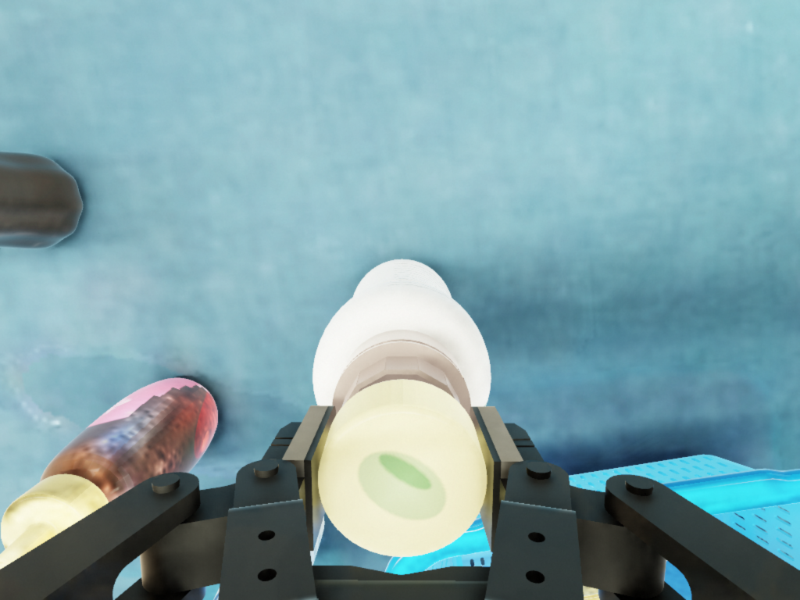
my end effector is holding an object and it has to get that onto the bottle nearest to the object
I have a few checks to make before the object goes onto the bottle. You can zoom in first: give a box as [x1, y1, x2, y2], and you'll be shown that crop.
[290, 300, 520, 530]
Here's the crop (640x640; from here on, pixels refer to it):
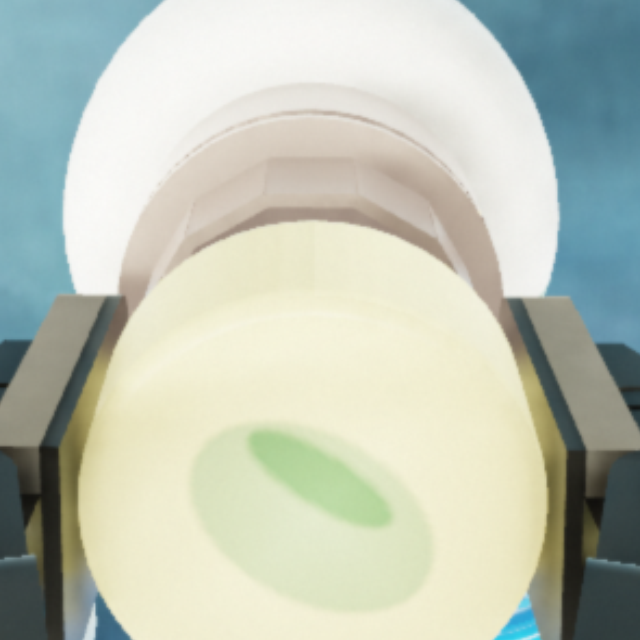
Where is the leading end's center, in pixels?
(312, 411)
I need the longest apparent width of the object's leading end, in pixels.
416
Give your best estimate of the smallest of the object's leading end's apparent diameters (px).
378
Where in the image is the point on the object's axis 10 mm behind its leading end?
(312, 467)
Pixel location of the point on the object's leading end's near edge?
(313, 215)
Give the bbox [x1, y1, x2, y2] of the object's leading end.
[105, 215, 520, 595]
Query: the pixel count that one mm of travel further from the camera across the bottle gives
9.8
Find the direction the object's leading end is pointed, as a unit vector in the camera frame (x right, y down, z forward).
[0.01, -0.22, 0.97]
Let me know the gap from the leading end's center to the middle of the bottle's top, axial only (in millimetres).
2
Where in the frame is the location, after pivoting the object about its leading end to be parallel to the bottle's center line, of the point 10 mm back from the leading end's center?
(312, 458)
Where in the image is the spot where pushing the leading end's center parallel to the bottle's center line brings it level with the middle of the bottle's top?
(312, 401)
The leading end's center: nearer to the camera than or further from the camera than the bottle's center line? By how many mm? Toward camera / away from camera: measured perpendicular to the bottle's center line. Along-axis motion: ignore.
4 mm further
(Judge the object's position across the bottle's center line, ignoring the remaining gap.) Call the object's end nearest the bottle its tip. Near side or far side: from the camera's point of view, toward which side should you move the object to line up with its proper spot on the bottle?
Near side
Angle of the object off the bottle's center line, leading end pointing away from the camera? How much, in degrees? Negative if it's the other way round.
-5
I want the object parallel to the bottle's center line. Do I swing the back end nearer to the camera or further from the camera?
nearer
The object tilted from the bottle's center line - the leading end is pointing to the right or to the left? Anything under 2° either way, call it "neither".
neither
